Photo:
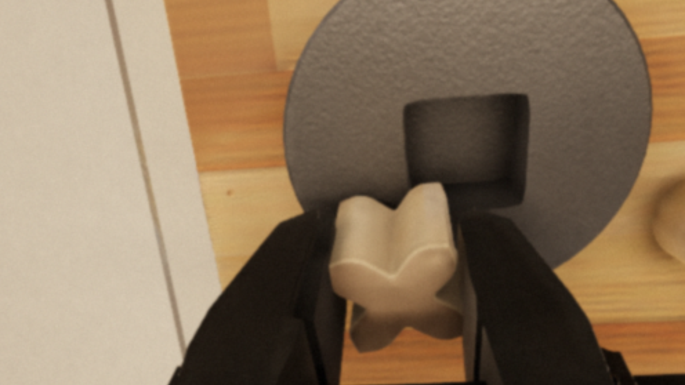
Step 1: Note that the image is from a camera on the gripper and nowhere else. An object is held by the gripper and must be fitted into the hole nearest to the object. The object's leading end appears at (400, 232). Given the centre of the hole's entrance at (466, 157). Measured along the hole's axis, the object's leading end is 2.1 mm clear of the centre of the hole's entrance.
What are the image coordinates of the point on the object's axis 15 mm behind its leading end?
(400, 270)
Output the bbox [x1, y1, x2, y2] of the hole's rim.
[400, 91, 532, 214]
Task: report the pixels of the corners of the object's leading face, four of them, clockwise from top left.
(336, 198), (443, 177), (459, 264), (363, 280)
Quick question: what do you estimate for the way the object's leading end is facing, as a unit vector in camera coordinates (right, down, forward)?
[-0.01, -0.56, 0.83]
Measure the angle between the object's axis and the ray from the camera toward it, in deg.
33
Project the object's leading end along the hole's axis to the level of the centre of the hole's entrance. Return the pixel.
(400, 228)
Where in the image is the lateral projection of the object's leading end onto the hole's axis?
(467, 161)
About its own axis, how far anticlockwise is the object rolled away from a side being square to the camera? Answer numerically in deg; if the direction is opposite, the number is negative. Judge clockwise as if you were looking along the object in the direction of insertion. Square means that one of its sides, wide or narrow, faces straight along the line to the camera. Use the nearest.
+13
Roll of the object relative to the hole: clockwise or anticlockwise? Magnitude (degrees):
8° anticlockwise
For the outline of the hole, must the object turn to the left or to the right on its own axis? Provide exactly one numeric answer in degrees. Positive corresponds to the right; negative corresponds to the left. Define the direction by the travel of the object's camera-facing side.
+8
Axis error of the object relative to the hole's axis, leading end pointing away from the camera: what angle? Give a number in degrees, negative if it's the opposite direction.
-1
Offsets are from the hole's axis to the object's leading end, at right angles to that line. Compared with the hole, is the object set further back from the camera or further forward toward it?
Further back
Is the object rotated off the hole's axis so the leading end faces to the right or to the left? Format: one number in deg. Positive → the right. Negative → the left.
0
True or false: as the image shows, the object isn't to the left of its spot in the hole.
False
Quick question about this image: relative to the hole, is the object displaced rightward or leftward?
It's displaced leftward.
